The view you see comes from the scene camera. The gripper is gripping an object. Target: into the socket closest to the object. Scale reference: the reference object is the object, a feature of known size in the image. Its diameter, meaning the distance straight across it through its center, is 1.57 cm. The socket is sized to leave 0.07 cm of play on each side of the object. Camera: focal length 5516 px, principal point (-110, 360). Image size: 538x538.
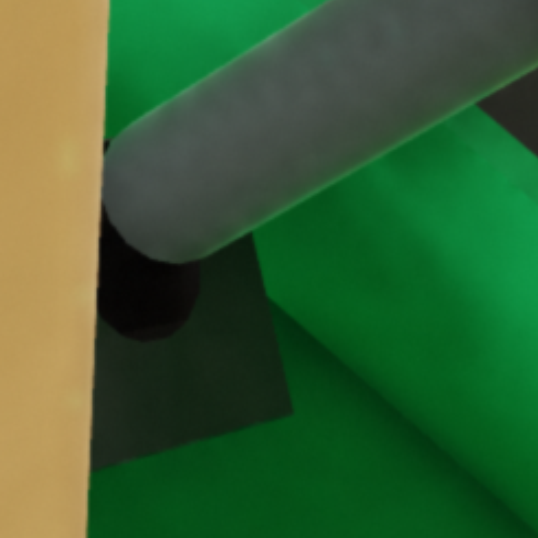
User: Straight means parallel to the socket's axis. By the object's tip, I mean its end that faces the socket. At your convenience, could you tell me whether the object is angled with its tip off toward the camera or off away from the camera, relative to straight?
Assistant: Away

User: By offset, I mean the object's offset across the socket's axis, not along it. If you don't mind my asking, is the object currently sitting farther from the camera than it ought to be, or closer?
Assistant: closer

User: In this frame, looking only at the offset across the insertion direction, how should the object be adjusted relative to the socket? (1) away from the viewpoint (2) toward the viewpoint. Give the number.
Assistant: 1

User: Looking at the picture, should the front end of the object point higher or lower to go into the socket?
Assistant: higher

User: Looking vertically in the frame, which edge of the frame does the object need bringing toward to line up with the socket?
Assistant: The bottom edge

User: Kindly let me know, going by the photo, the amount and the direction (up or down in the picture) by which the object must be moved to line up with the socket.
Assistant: Down, 6.4 mm

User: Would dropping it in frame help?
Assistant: Yes
